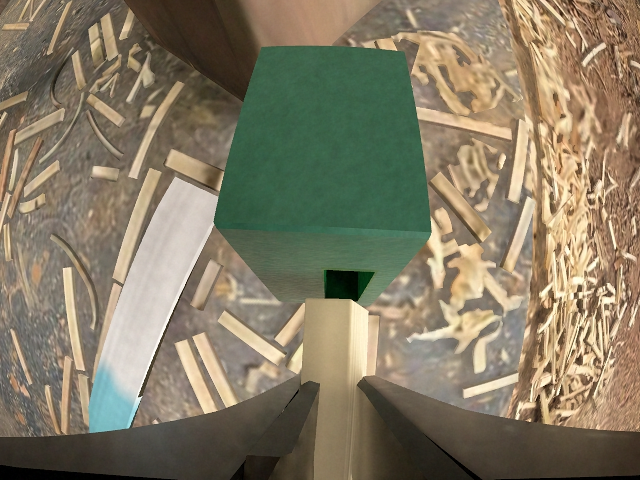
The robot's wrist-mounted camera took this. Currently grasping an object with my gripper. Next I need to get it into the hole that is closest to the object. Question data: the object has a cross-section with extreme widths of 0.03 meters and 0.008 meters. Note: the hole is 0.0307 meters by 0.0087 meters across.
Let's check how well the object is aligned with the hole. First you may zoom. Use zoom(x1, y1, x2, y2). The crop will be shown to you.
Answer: zoom(200, 180, 500, 480)
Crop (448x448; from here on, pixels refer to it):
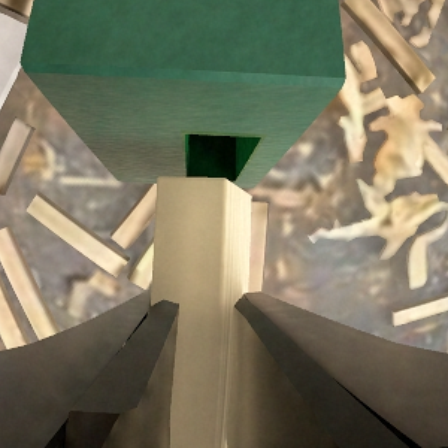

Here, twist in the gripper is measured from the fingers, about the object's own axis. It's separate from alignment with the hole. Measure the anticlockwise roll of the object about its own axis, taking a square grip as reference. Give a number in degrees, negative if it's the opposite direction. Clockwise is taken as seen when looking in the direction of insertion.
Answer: 13

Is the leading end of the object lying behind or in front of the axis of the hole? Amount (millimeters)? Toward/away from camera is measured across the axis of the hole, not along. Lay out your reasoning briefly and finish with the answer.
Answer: Leading end at [214, 187], hole at [215, 163]
Gap along the axis ≈ 3.6 mm
Pushed straight in, it lands at [215, 162]
Its miss has a component of 0.3 px toward the viewer
Scale that way ≈ 1.41 px/mm
Offset = 0.3 / 1.41 = 0.2 mm
Answer: 0.2 mm in front

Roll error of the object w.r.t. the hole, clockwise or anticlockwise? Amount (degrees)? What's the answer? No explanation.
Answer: 13° anticlockwise
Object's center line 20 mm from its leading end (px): [208, 325]
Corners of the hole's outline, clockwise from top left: [184, 133], [261, 137], [235, 181], [185, 179]
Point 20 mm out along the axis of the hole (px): [208, 302]
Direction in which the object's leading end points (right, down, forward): [0.05, -0.96, 0.28]
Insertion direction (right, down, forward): [0.06, -0.93, 0.35]
